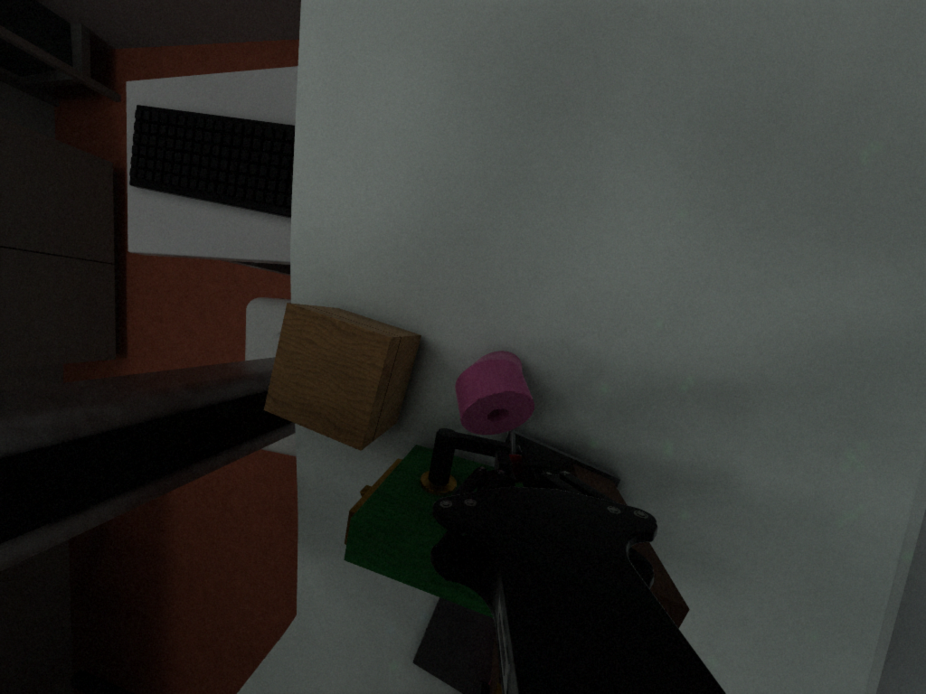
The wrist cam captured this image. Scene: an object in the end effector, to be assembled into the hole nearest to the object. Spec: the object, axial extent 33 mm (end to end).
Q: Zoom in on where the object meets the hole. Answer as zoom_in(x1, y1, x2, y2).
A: zoom_in(460, 360, 580, 480)
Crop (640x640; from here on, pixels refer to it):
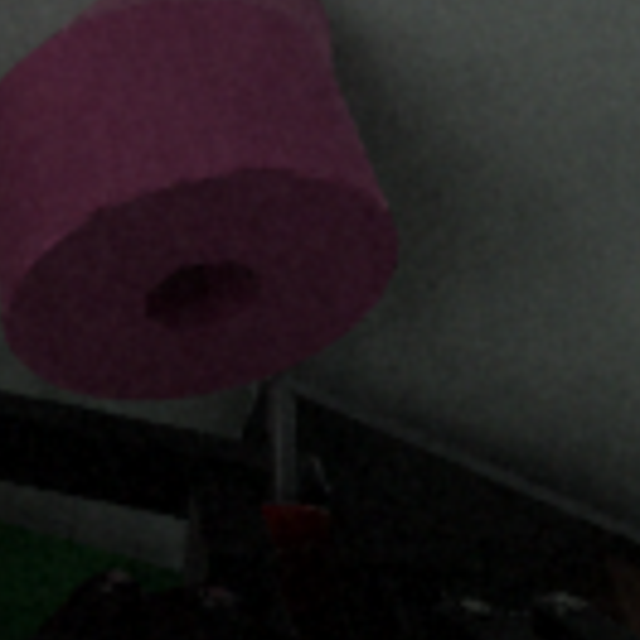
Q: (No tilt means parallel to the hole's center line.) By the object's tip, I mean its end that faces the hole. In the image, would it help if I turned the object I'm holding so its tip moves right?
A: No
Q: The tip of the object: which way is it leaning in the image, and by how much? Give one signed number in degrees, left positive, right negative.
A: -15°
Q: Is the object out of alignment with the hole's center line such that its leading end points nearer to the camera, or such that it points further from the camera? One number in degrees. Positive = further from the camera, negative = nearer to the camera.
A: -13
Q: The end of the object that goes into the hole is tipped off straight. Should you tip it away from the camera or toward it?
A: away
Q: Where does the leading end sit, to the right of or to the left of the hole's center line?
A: Right
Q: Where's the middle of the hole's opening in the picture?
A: (203, 296)
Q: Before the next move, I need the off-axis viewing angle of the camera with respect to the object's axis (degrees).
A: 76°
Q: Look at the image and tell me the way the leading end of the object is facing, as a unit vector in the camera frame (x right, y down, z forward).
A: [0.05, -0.86, 0.50]
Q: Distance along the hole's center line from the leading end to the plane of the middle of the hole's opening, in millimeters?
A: 13 mm
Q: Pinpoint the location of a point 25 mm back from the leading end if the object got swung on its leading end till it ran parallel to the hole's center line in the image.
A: (338, 561)
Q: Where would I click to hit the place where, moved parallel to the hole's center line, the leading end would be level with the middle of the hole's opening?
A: (250, 284)
